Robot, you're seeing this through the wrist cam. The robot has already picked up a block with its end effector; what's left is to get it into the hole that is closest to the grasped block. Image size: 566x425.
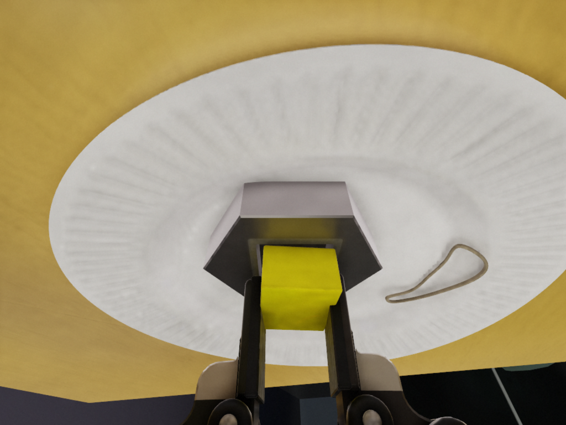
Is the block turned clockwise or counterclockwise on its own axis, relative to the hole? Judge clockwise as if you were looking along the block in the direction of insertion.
clockwise
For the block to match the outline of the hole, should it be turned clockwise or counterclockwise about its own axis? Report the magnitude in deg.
4° counterclockwise
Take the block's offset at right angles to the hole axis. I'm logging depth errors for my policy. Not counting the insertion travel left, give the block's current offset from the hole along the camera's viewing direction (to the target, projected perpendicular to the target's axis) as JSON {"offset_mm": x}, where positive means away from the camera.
{"offset_mm": -2.1}
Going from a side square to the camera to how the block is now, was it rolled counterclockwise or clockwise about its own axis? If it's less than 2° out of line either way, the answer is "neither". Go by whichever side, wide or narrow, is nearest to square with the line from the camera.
clockwise
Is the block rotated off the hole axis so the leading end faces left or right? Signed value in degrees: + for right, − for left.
0
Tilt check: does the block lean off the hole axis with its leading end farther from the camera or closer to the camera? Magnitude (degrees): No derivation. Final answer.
2° farther
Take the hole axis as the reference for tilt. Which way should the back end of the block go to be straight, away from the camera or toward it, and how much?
Away from the camera, 2 degrees.
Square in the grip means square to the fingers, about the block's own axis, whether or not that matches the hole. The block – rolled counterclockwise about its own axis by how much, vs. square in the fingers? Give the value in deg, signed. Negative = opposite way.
-7
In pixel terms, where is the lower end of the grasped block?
(294, 270)
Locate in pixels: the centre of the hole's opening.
(293, 269)
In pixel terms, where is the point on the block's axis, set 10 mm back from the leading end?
(295, 293)
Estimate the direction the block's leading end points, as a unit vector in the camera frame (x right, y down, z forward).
[0.00, -0.70, 0.71]
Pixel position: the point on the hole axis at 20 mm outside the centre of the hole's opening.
(295, 317)
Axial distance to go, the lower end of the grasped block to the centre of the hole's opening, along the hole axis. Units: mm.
1.9 mm
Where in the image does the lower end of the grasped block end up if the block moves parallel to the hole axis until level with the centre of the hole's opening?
(294, 266)
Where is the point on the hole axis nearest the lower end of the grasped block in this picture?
(293, 273)
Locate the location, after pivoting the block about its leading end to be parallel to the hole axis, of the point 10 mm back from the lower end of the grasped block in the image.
(295, 294)
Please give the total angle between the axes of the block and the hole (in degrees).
2
